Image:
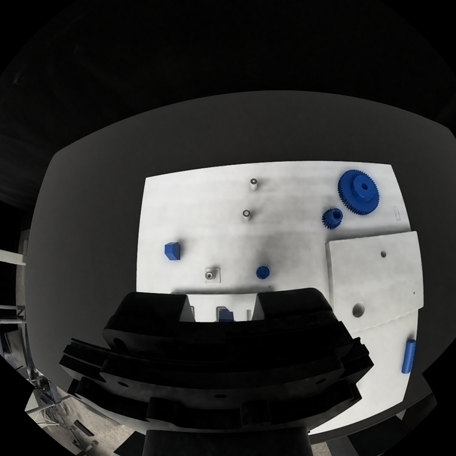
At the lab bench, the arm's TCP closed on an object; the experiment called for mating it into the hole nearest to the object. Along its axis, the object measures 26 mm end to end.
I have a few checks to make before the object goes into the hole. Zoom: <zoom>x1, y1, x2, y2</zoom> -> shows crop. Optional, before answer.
<zoom>180, 250, 280, 350</zoom>
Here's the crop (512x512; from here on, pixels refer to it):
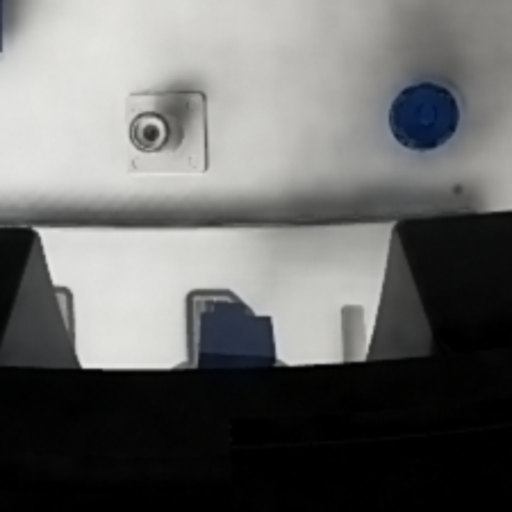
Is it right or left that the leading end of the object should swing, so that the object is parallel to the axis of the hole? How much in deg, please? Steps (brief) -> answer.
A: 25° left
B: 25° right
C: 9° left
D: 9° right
Leading end at (231, 342)
10 mm back along its center line: (231, 366)
If it were straight, that would be at (222, 353)
The difference has a component of 8.9 px right
At about 5.74 px/mm, that's 8.9 / 5.74 = 1.6 mm
Its rear end leans asin(1.6 / 10) = 9° that way, so its leading end points left
Final answer: D
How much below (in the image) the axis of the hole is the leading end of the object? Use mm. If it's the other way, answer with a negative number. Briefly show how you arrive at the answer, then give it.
Leading end at (231, 342), hole at (219, 343)
Gap along the axis ≈ 22.6 mm
Pushed straight in, it lands at (247, 321)
Its miss has a component of 22.8 px up in the image
Scale that way ≈ 4.62 px/mm
Offset = 22.8 / 4.62 = 4.9 mm
Final answer: -4.9
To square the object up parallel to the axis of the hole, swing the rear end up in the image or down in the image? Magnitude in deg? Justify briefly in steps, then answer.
Leading end at (231, 342)
10 mm back along its center line: (231, 366)
If it were straight, that would be at (222, 353)
The difference has a component of 13.8 px down in the image
At about 5.44 px/mm, that's 13.8 / 5.44 = 2.5 mm
Its rear end leans asin(2.5 / 10) = 14° that way, so its leading end points up in the image
Final answer: up, 14°
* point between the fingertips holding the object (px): (227, 381)
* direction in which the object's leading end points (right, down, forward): [-0.03, 0.01, 1.00]
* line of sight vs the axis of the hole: 15°
